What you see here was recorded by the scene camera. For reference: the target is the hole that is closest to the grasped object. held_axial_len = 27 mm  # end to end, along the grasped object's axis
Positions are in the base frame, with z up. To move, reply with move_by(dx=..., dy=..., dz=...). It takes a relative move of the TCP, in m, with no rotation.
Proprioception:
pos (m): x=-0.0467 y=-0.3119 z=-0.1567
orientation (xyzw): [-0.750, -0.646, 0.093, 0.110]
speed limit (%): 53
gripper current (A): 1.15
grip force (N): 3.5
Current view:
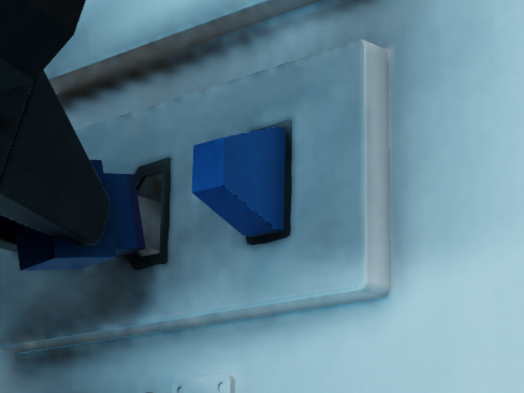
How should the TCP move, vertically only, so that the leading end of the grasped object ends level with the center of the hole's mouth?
move_by(dx=0.0000, dy=0.0000, dz=-0.0047)
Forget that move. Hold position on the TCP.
move_by(dx=0.0000, dy=0.0000, dz=0.0000)
